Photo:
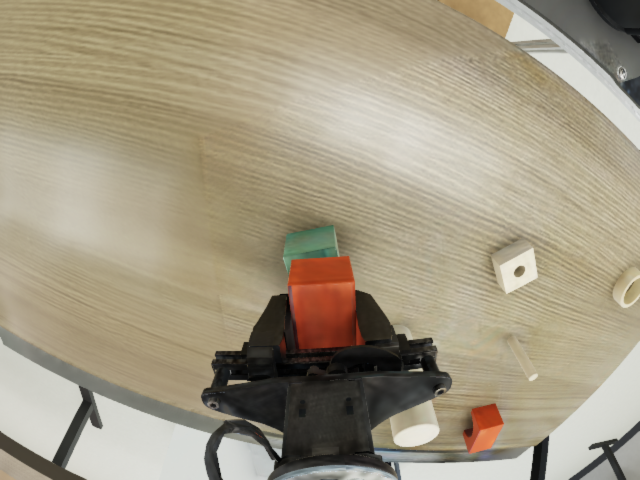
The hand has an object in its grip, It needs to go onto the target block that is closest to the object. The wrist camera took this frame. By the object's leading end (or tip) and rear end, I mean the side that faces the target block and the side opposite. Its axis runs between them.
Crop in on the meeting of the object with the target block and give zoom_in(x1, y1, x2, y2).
zoom_in(250, 210, 410, 370)
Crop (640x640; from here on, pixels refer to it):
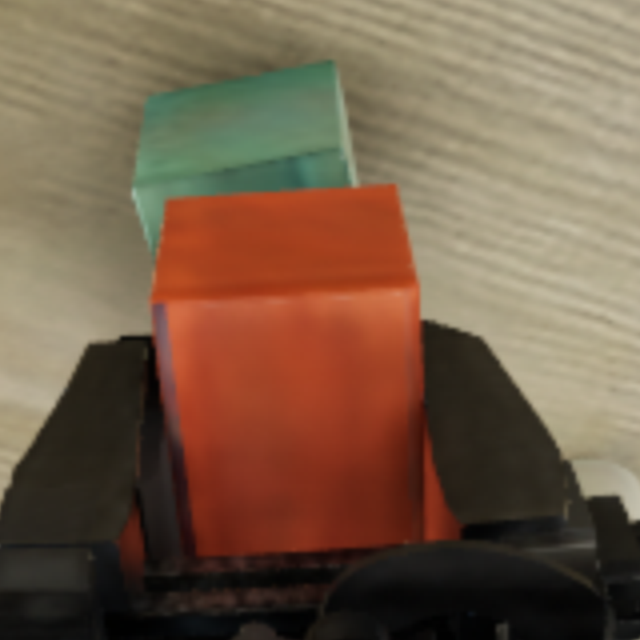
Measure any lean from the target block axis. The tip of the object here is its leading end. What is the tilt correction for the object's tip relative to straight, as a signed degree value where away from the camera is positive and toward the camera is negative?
-9°
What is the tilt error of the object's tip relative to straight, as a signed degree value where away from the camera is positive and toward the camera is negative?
+9°
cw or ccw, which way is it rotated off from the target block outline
cw
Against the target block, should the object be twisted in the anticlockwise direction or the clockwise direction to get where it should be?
anticlockwise
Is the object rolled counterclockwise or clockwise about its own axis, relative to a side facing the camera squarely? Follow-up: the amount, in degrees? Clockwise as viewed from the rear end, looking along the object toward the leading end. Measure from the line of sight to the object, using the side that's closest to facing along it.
Counterclockwise, 2 degrees
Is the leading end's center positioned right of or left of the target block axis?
Right
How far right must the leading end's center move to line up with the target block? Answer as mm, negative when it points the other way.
-1.8
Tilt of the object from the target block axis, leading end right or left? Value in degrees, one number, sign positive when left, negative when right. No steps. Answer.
0
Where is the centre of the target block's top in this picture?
(282, 338)
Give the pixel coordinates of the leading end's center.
(296, 385)
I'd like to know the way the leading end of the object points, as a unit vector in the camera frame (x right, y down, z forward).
[-0.01, -0.32, 0.95]
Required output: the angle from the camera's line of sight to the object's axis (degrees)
30 degrees
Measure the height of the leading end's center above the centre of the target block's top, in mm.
11.7 mm
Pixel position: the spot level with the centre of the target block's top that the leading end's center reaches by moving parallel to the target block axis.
(295, 336)
